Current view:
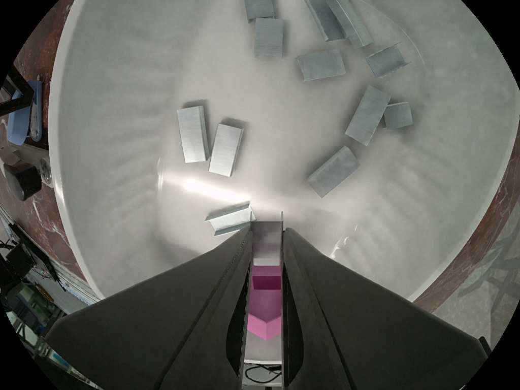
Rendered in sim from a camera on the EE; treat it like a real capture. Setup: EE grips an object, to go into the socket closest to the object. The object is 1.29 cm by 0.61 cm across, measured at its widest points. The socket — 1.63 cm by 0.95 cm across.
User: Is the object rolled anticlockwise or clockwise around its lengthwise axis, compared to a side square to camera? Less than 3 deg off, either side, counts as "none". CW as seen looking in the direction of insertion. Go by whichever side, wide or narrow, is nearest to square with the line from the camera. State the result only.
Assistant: none

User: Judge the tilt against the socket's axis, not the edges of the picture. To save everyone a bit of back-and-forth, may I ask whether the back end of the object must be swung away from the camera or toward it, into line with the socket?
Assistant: Away

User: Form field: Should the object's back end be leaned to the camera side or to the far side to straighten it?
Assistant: The back end should be leaned 7° to the far side.

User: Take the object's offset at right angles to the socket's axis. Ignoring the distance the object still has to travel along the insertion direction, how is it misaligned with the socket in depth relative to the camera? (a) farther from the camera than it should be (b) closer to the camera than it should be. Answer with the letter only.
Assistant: a
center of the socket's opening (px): (267, 282)
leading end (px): (266, 260)

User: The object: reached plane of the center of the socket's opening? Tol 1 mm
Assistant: no
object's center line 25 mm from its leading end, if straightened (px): (266, 219)
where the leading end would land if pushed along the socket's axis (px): (267, 279)
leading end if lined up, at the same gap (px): (266, 263)
